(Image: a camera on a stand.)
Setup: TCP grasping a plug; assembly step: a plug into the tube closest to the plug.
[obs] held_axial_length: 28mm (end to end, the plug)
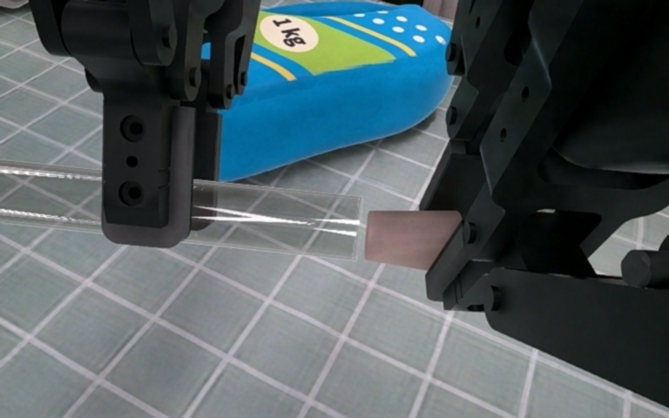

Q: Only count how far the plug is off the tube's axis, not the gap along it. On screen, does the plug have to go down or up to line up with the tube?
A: Up

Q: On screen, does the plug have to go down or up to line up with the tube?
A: Up
